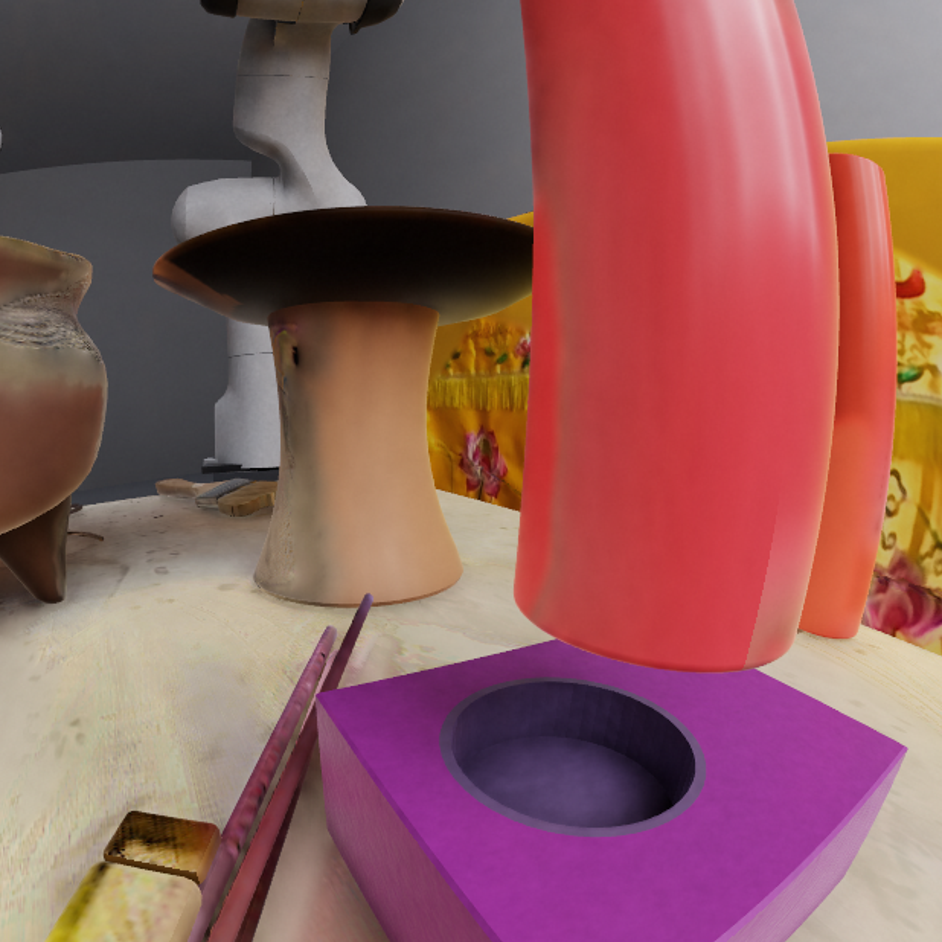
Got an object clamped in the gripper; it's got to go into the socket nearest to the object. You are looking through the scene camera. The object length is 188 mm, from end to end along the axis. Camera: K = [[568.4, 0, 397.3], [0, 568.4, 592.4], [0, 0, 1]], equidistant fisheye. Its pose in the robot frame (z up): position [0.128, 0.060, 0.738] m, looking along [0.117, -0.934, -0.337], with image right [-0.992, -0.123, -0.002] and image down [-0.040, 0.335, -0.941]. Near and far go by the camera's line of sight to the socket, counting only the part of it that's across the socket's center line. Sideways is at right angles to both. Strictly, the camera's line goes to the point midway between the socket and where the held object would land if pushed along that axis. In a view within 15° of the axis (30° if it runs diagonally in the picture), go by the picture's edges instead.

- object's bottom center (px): (653, 612)
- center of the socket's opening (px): (574, 741)
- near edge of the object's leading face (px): (653, 674)
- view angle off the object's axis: 72 degrees
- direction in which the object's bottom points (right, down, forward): [-0.01, 0.95, 0.32]
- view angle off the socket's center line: 57 degrees
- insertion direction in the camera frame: [0.00, 0.94, 0.34]
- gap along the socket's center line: 24 mm
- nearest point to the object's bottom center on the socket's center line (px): (597, 593)
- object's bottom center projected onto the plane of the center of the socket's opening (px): (622, 767)
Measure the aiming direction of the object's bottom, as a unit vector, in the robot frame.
[0.01, 0.02, -1.00]
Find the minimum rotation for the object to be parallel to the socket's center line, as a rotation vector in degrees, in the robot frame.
[-1, 0, 0]
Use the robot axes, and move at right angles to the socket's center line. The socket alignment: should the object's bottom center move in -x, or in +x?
+x
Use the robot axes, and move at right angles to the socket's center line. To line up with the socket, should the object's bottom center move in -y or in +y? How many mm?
-y, 6 mm
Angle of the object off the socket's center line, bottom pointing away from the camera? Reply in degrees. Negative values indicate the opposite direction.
-1
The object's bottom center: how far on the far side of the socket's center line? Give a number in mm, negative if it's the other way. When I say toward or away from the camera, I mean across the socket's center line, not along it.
-4
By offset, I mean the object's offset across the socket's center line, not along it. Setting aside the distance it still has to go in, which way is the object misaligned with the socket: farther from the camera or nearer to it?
Nearer
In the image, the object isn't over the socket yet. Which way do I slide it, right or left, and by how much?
Left, 8 mm
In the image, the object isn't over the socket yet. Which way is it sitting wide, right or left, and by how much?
Right, 8 mm
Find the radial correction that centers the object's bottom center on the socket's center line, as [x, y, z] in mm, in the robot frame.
[6.3, -6.5, 0.0]
